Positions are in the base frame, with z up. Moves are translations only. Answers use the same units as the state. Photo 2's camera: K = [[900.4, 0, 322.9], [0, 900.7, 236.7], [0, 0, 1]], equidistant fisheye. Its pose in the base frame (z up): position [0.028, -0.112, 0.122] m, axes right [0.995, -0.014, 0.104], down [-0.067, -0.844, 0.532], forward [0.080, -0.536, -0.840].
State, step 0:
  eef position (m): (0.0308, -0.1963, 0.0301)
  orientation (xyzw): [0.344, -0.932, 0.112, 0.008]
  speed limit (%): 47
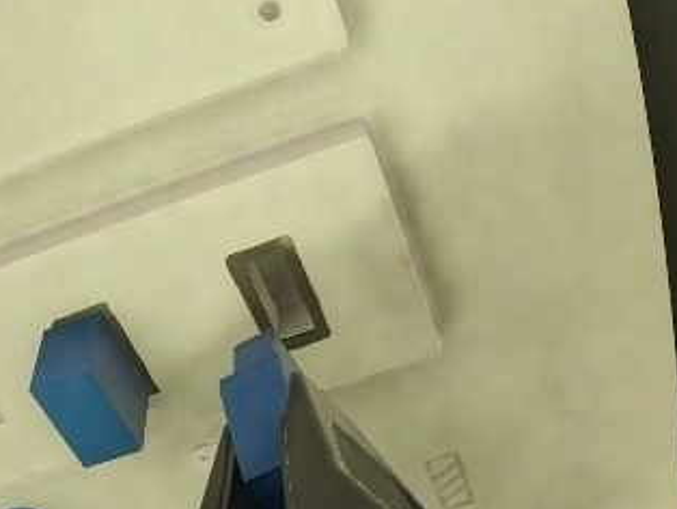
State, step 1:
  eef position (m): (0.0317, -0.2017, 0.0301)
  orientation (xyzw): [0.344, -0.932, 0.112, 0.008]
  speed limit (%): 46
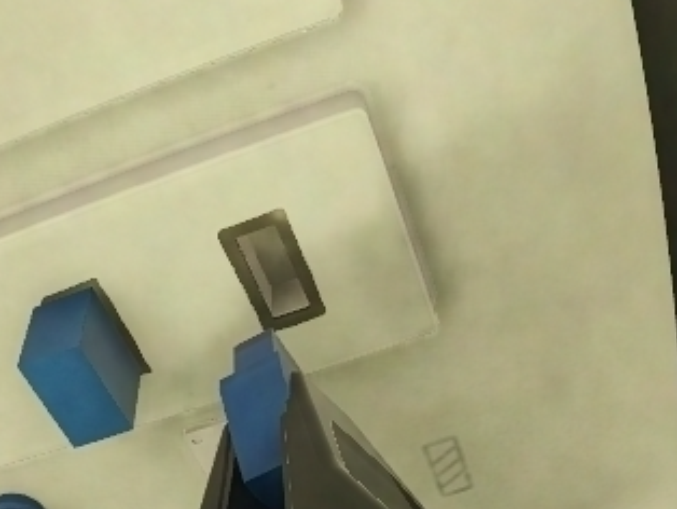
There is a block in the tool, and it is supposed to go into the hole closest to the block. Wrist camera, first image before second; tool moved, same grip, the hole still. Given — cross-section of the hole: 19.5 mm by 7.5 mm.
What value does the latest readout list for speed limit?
46%
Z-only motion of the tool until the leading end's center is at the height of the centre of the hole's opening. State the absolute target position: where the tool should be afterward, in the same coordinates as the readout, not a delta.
(0.0317, -0.2017, 0.0012)
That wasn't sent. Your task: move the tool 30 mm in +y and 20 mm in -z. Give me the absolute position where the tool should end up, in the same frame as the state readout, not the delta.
(0.0317, -0.1717, 0.0101)
